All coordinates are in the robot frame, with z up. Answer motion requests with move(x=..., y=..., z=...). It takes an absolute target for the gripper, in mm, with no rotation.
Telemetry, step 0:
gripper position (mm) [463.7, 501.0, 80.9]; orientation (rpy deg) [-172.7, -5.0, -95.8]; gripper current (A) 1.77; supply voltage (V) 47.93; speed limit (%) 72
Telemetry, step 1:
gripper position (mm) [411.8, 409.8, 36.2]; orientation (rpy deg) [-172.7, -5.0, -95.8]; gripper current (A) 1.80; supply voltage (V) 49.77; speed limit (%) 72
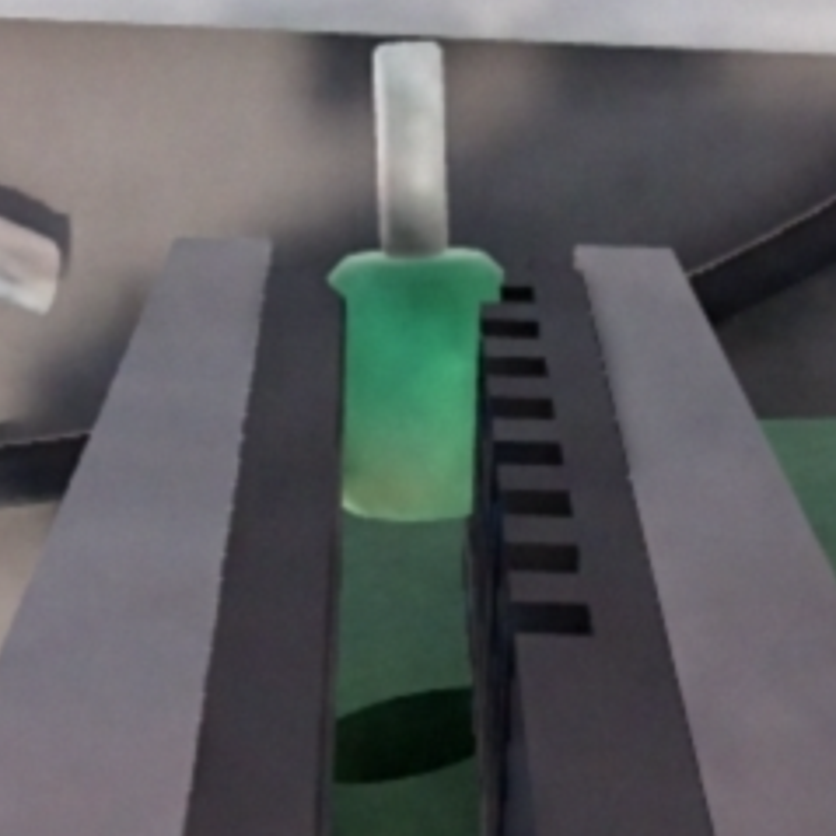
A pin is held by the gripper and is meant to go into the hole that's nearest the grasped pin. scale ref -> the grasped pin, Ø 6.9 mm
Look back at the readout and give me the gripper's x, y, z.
[411.8, 409.8, 36.2]
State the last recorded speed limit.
72%
